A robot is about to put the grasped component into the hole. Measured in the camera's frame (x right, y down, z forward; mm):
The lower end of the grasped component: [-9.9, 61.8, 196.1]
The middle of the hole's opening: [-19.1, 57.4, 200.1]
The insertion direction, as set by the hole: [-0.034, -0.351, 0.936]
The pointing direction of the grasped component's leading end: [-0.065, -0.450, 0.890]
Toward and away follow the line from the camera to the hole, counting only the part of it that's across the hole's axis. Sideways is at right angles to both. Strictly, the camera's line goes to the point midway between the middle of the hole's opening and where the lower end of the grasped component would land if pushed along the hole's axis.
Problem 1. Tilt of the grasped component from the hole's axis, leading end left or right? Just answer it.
left
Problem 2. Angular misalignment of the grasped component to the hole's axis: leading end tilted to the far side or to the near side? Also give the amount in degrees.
6° to the near side
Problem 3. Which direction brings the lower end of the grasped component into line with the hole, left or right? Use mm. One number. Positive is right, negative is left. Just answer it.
-9
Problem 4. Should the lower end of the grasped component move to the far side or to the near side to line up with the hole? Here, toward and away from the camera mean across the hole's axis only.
near side
